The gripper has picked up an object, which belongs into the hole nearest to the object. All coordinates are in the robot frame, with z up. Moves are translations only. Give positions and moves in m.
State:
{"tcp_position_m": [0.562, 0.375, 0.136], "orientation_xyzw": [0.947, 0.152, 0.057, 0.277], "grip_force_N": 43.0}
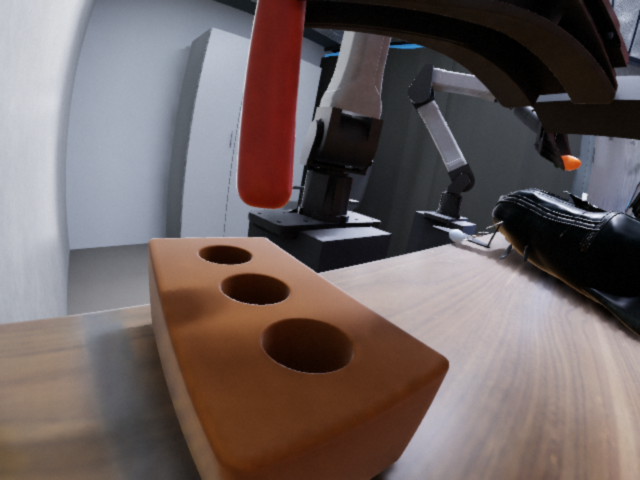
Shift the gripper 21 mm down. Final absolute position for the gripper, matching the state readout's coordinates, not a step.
[0.562, 0.375, 0.115]
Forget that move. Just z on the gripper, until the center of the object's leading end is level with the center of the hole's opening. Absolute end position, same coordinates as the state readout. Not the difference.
[0.562, 0.375, 0.113]
